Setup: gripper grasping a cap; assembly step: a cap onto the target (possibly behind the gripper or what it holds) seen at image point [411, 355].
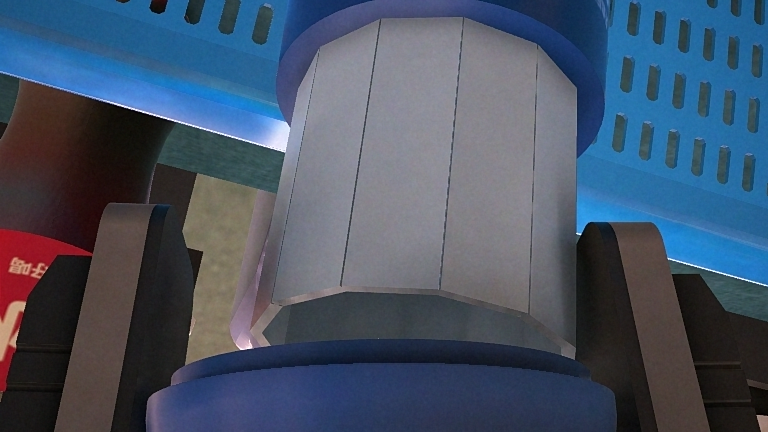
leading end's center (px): (381, 385)
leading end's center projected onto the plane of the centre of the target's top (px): (390, 307)

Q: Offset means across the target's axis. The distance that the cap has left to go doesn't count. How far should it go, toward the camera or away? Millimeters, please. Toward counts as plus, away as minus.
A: -13.9 mm

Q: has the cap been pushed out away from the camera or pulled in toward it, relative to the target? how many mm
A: pulled in toward the camera, 13.9 mm

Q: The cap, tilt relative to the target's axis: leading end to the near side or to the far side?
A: near side

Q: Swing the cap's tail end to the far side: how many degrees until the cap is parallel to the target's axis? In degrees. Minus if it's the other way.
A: -8
